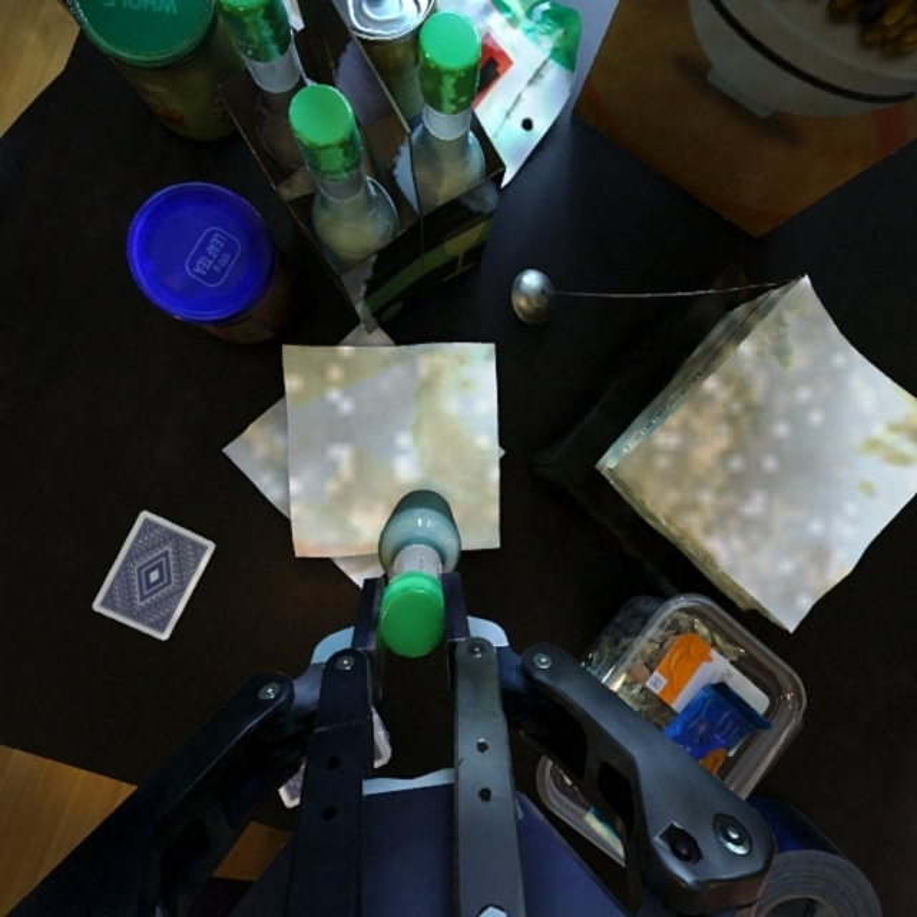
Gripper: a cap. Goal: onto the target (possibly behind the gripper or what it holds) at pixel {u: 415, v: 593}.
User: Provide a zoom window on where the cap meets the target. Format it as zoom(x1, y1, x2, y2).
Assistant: zoom(380, 520, 530, 670)
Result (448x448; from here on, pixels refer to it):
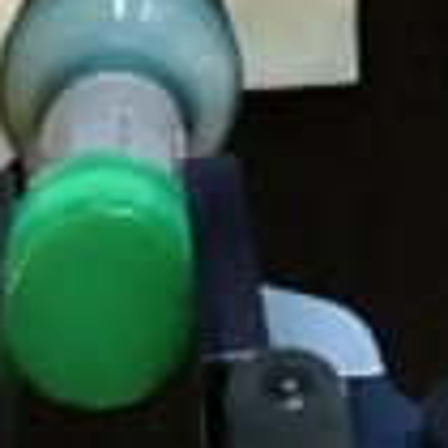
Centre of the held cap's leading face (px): [104, 242]
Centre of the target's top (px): [105, 218]
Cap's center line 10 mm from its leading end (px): [101, 274]
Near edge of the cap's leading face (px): [113, 148]
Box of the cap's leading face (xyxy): [9, 148, 199, 335]
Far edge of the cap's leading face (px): [96, 335]
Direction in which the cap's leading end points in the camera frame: [-0.08, -0.03, 1.00]
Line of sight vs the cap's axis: 22°
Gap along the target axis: 2 mm
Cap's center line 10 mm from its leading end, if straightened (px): [101, 274]
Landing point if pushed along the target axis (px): [105, 236]
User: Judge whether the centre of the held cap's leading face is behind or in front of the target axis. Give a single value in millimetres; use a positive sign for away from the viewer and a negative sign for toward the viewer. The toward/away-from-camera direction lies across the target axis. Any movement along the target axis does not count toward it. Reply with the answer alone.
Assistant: 2
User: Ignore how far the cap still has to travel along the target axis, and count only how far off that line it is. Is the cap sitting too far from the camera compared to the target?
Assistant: Yes
